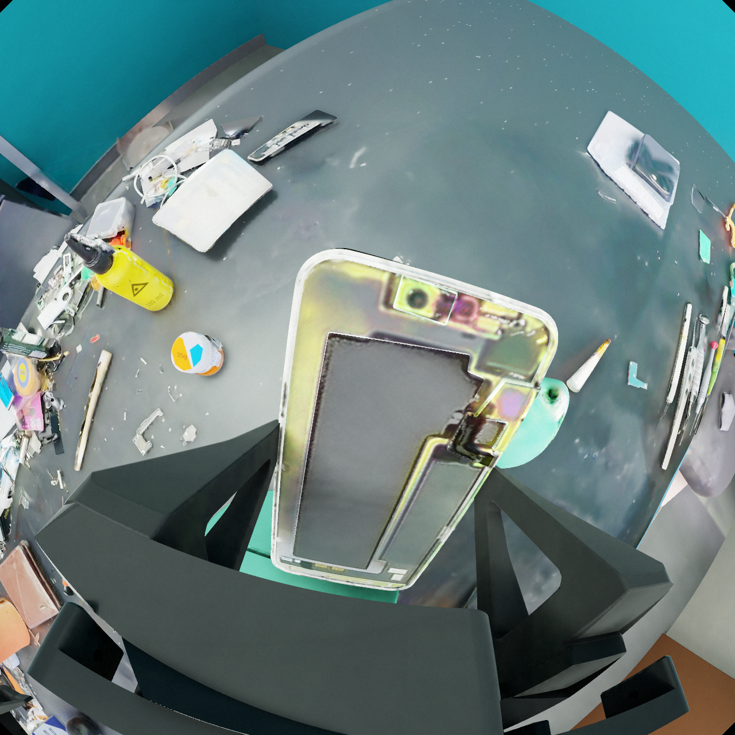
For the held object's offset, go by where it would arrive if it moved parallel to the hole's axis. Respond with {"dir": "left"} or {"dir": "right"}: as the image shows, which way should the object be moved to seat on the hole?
{"dir": "left"}
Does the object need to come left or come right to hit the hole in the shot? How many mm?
Left, 25 mm
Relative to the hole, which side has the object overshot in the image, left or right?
Right
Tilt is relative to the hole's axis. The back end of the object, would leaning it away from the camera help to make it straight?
Yes
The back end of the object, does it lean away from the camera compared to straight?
No
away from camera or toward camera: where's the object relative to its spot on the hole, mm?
toward camera, 9 mm
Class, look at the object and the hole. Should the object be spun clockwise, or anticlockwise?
clockwise
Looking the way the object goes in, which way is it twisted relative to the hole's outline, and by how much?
Counterclockwise, 5°
